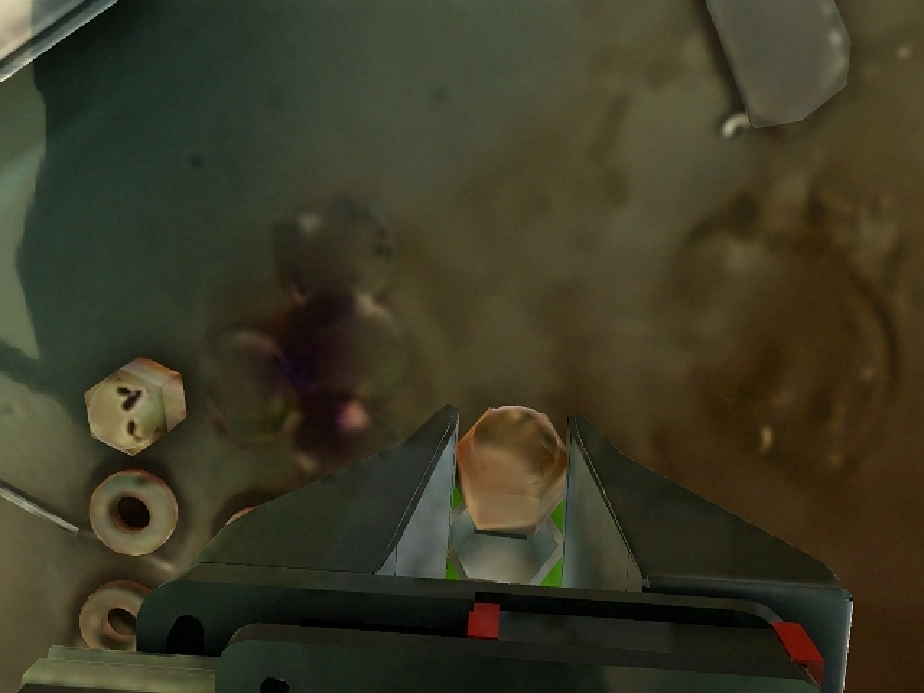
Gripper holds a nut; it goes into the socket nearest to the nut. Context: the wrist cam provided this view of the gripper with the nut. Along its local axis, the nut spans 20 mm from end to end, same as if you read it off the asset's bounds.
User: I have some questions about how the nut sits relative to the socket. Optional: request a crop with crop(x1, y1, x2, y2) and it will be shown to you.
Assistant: crop(340, 340, 650, 650)
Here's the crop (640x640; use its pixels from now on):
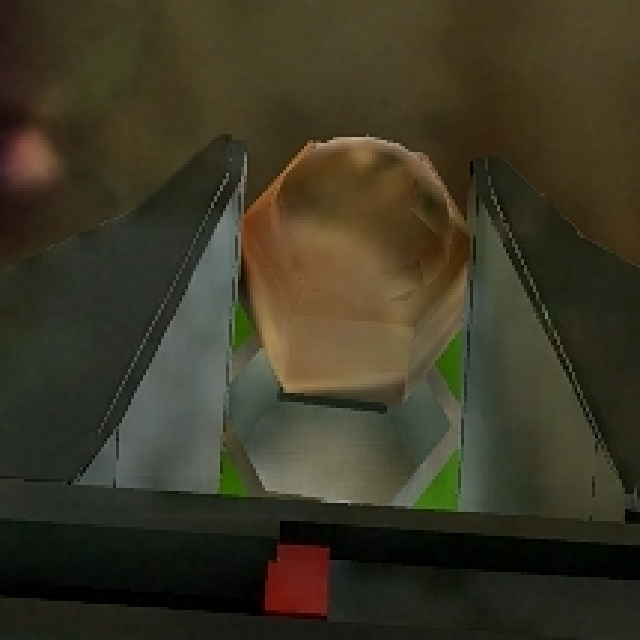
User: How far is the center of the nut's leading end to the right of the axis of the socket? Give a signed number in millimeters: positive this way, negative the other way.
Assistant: 0.3
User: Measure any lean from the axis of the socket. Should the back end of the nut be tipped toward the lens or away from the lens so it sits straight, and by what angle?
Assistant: Away from the lens, 8°
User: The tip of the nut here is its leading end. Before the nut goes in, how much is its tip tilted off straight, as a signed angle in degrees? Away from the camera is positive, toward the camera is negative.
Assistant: +8°
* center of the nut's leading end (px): [350, 319]
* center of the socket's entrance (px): [334, 411]
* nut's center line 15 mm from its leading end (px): [361, 223]
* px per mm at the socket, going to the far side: 9.1
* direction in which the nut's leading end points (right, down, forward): [-0.02, 0.63, 0.78]
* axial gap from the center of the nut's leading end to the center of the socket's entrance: 13.7 mm
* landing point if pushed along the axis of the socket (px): [337, 413]
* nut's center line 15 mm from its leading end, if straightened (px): [365, 204]
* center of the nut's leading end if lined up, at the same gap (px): [347, 316]
